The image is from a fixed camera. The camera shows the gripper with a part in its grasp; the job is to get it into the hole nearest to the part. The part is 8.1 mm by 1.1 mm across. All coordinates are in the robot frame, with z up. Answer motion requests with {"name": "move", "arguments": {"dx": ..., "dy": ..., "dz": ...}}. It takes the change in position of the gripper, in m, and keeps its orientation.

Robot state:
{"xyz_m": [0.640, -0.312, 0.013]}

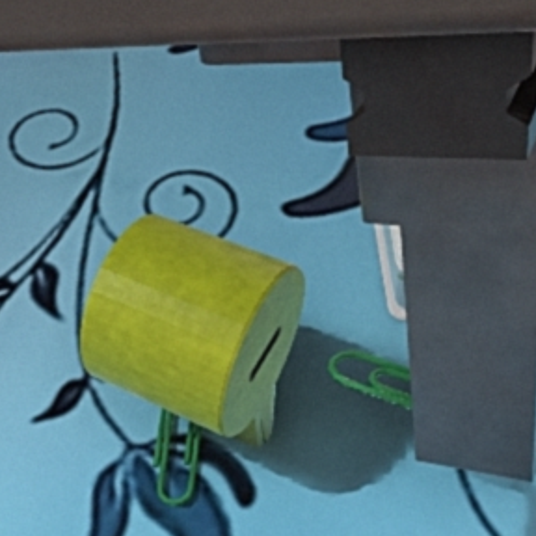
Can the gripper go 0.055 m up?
{"name": "move", "arguments": {"dx": 0.000, "dy": 0.000, "dz": 0.055}}
